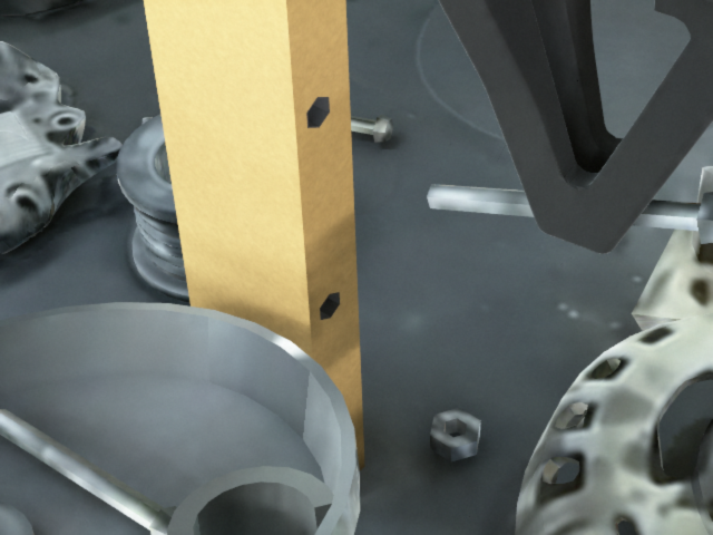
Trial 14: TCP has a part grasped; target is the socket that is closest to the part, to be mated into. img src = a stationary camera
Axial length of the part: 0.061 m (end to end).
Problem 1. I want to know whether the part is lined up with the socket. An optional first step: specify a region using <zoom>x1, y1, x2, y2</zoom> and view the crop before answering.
<zoom>210, 0, 590, 380</zoom>
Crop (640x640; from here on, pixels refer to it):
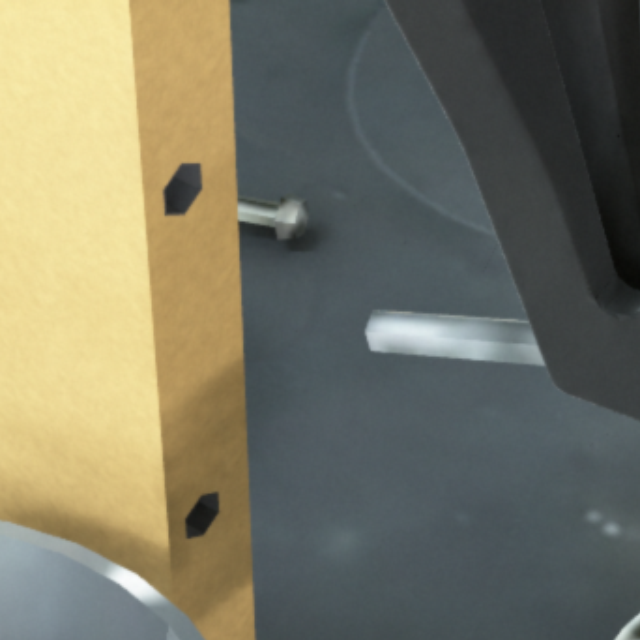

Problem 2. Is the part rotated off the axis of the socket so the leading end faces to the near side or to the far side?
far side

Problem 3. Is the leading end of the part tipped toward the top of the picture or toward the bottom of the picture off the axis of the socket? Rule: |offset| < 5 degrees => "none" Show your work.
Leading end at (377, 330)
20 mm back along its center line: (525, 342)
If it were straight, that would be at (515, 399)
The difference has a component of 55.9 px toward the top of the picture
At about 8.82 px/mm, that's 55.9 / 8.82 = 6.3 mm
Its back end leans asin(6.3 / 20) = 18° that way, so its leading end points toward the bottom of the picture
Answer: down

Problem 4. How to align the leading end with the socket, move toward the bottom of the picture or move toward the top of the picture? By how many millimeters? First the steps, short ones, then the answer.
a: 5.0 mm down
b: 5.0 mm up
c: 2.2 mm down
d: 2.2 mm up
Leading end at (377, 330), socket at (182, 189)
Gap along the axis ≈ 33.6 mm
Pushed straight in, it lands at (165, 225)
Its miss has a component of 39.6 px toward the bottom of the picture
Scale that way ≈ 8.0 px/mm
Offset = 39.6 / 8.0 = 5.0 mm
Answer: b

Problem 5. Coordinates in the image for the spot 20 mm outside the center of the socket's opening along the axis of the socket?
(306, 249)

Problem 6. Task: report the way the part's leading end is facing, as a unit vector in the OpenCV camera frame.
[-0.81, -0.10, 0.58]

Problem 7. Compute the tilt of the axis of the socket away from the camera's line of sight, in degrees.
56
